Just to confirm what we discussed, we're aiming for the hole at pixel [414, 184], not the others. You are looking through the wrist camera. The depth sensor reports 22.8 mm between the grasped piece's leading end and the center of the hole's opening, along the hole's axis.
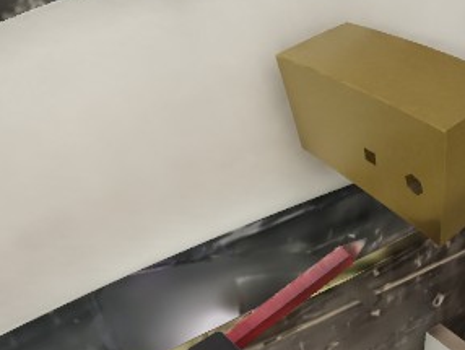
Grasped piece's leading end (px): (367, 238)
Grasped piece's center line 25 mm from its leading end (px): (312, 280)
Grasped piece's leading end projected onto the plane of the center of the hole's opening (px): (412, 205)
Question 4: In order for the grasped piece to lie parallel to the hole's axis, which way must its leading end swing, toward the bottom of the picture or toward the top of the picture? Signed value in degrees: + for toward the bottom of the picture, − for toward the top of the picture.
1
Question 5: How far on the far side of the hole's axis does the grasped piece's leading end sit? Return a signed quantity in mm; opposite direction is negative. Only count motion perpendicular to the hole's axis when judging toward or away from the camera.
10
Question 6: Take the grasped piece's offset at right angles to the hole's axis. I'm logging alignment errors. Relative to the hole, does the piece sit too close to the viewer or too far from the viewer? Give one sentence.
It sits too far from the viewer.
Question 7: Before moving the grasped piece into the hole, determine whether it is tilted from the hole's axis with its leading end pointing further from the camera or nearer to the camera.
Nearer
